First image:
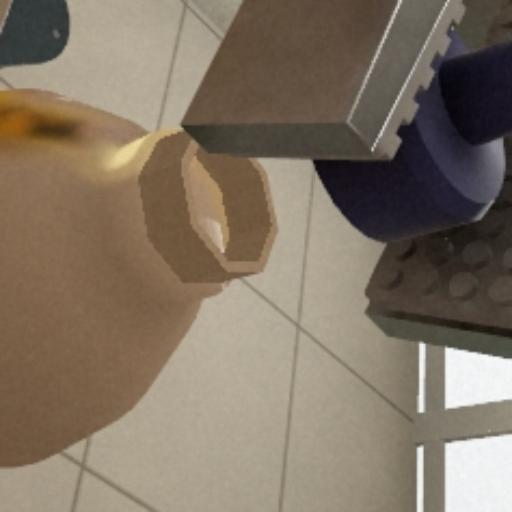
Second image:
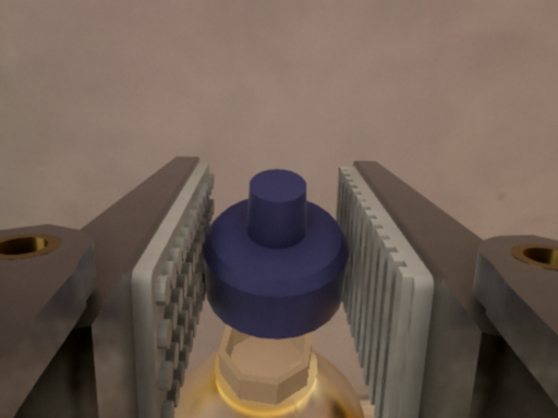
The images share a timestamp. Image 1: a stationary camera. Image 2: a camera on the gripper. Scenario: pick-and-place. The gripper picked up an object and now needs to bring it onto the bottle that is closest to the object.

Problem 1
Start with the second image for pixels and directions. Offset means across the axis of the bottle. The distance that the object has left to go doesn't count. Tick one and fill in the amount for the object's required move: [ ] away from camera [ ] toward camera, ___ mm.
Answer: Away from camera, 2 mm
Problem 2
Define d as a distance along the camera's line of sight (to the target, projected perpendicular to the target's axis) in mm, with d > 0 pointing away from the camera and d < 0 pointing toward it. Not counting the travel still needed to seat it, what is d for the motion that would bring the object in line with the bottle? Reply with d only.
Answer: 2
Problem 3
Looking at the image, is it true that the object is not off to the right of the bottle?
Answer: No
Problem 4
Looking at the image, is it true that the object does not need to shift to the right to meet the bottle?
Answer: Yes
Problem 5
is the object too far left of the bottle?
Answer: no
